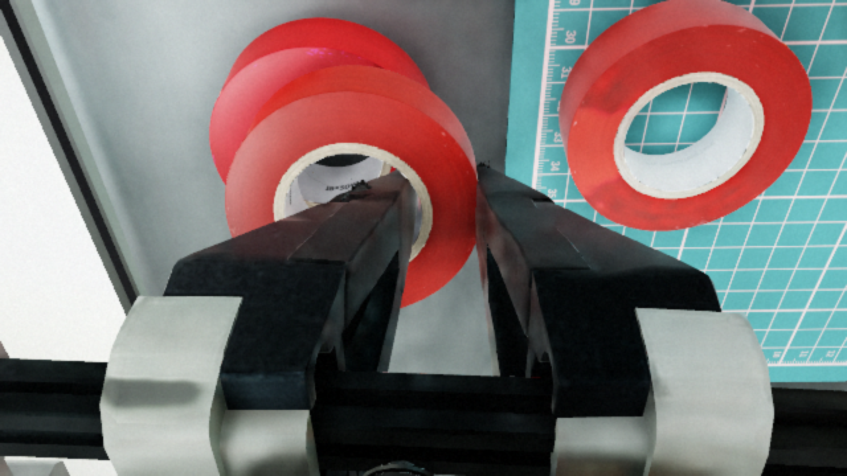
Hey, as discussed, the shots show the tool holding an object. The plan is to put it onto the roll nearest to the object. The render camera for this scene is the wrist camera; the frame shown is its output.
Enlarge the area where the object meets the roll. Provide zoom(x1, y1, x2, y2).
zoom(140, 0, 600, 460)
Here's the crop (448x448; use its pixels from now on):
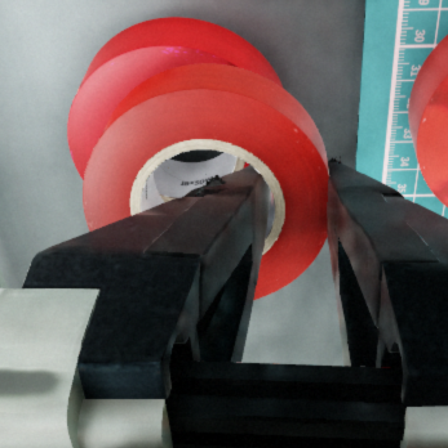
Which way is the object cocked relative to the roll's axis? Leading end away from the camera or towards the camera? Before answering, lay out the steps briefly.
If it were straight, the object would be seen about 35° from end-on
It's seen about 28° from end-on
Its tail end leans 35 - 28 = 7° towards the camera, so its leading end points away from the camera
Answer: Away
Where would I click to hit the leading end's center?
(214, 174)
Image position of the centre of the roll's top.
(178, 151)
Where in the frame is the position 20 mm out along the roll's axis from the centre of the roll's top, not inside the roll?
(169, 195)
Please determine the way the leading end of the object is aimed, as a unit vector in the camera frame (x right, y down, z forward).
[-0.01, -0.54, 0.84]
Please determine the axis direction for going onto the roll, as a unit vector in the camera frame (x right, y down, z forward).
[0.00, -0.64, 0.76]
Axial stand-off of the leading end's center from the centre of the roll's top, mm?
8.3 mm
